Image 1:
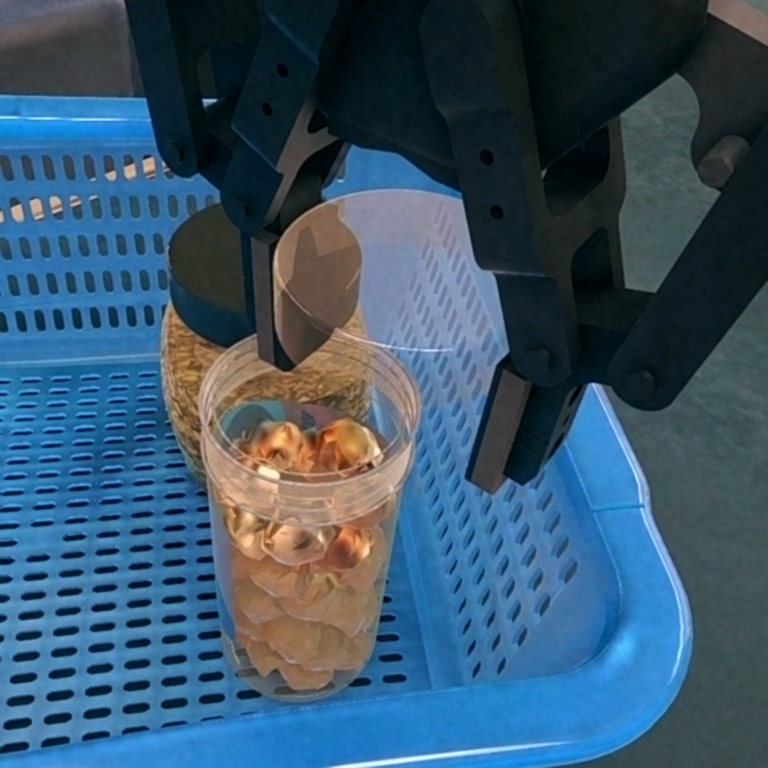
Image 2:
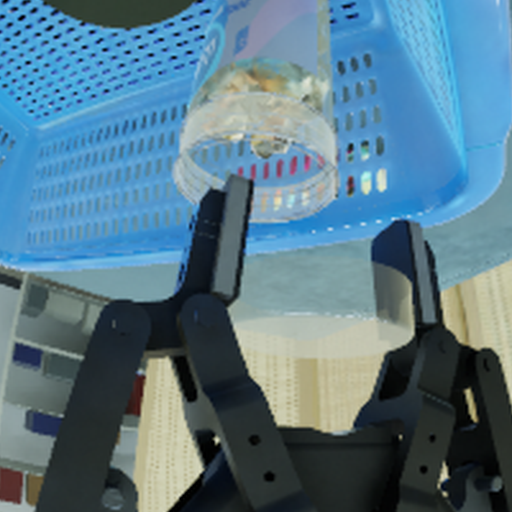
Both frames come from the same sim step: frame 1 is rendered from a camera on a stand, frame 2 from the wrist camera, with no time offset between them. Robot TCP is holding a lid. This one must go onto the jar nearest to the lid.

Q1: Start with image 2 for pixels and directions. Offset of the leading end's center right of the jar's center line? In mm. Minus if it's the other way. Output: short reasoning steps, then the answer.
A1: Leading end at (318, 292), jar at (255, 184)
Gap along the axis ≈ 35.1 mm
Pushed straight on, it lands at (316, 191)
Its miss has a component of 61.3 px right
Scale that way ≈ 3.05 px/mm
Offset = 61.3 / 3.05 = 20.1 mm
Answer: 20.1

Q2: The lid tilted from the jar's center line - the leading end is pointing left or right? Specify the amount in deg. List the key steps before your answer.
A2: Leading end at (318, 292)
10 mm back along its center line: (317, 324)
If it were straight, that would be at (318, 324)
The difference has a component of 1.1 px left
At about 3.49 px/mm, that's 1.1 / 3.49 = 0.3 mm
Its rear end leans asin(0.3 / 10) = 2° that way, so its leading end points right
Answer: right, 2°

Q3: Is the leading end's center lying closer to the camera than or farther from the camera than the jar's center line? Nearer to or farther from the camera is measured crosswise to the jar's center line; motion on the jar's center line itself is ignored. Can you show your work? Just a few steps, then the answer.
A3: Image 2: leading end at (318, 292), jar at (255, 184)
Image 1: leading end at (403, 316), jar at (311, 398)
Let g be the gap along the axis, d the offset away from image 2's camera, and s the offset to the right in image 2
s ≈ 20.1 mm
In image 2 it looks 30.5 mm out along the axis: 0.85 g + 0.53 d - 0.04 s = 30.5
In image 1 it looks 18.3 mm out along the axis: 0.69 g - 0.7 d - 0.19 s = 18.3
Solving: g = 35.0 mm, d = 2.9 mm
Answer: farther

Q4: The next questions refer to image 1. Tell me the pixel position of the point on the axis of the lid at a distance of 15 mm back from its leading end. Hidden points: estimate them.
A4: (408, 260)

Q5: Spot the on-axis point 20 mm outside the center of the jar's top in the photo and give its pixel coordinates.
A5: (314, 338)

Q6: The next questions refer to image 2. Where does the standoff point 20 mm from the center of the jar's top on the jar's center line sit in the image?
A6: (251, 240)

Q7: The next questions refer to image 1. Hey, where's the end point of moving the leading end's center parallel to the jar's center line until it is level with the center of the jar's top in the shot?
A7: (387, 425)

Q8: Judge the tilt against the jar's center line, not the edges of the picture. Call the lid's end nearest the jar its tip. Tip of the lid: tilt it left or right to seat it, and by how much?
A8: Left by 2°

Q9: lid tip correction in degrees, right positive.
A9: -2
